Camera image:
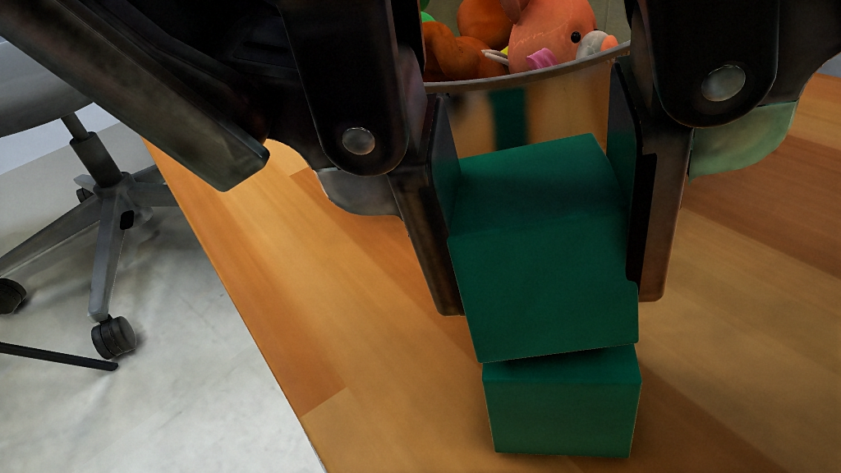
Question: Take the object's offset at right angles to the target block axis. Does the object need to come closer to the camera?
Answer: Yes.

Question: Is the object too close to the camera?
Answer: No.

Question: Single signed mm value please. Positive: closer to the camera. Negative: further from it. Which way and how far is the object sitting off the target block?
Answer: -1.6

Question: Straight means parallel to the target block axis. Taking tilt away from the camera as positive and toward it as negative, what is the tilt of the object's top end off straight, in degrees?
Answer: +6.5°

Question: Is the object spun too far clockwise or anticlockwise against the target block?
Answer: anticlockwise

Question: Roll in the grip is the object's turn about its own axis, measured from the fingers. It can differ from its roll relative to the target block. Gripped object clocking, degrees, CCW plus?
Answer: +6.0°

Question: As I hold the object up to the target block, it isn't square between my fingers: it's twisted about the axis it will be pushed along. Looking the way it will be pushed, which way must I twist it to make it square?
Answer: Clockwise

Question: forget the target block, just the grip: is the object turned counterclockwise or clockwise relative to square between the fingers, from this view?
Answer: counterclockwise

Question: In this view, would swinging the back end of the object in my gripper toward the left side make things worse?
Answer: Yes

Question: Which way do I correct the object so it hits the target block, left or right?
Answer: right

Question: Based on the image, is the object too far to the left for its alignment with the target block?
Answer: Yes
